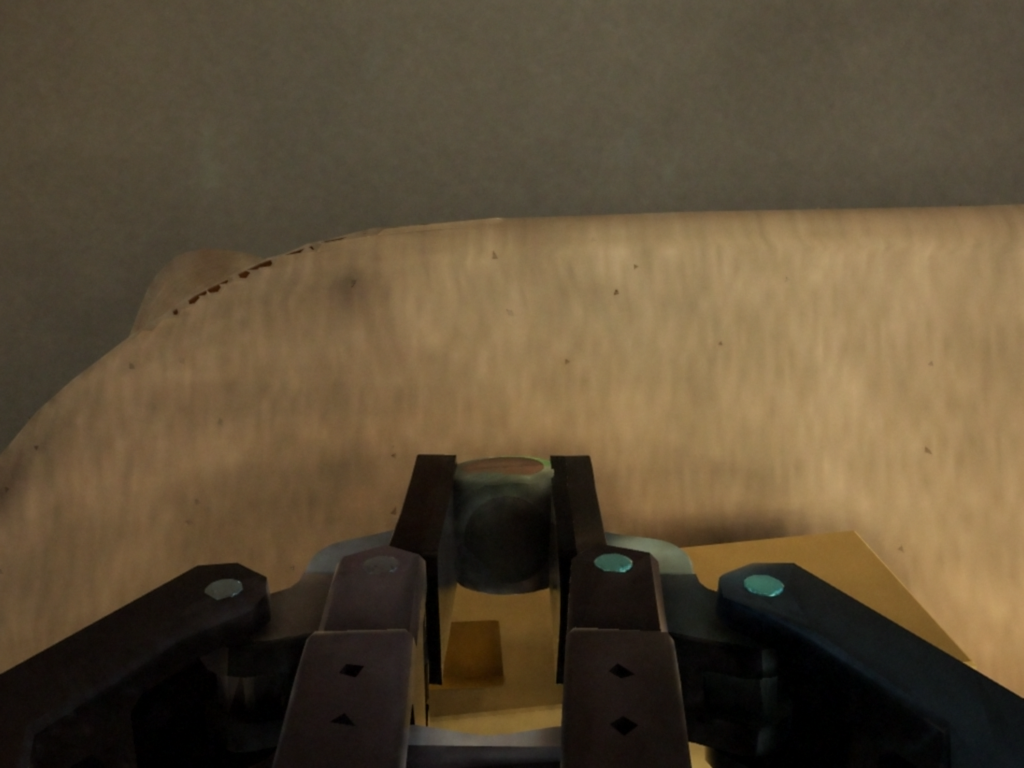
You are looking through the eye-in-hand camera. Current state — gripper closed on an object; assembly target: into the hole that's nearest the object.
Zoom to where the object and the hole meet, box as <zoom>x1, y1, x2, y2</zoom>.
<zoom>240, 248, 760, 768</zoom>
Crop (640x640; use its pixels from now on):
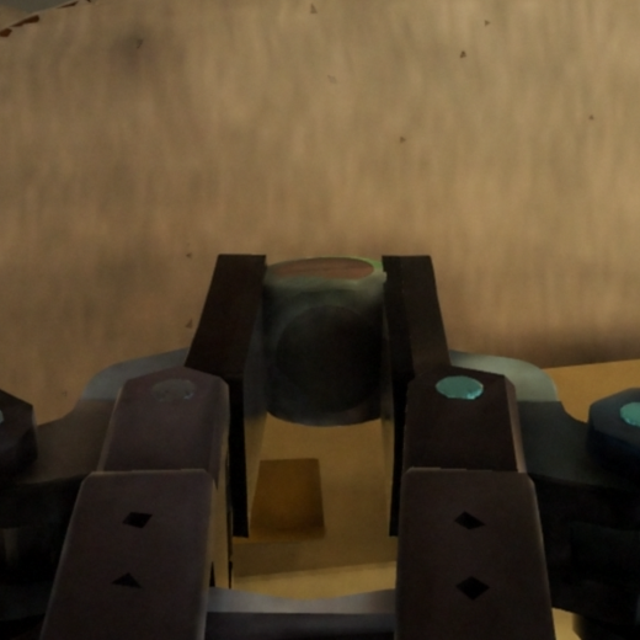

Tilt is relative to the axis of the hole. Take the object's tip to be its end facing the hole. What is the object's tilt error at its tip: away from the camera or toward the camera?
The tip is off by 5° toward the camera.

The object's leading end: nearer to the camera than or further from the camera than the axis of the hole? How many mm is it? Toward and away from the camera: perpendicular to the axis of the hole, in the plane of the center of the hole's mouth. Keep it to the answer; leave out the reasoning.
nearer, 3.2 mm

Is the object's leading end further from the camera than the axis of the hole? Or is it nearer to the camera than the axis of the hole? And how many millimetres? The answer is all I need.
nearer, 3.2 mm

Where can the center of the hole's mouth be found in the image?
[243, 499]

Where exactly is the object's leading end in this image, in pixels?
[332, 404]

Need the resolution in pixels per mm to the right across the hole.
7.2

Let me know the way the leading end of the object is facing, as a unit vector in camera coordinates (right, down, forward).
[0.09, 0.98, 0.18]

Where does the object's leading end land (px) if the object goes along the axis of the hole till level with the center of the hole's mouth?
[341, 499]

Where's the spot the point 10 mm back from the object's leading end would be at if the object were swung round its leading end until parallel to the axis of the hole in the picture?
[325, 336]
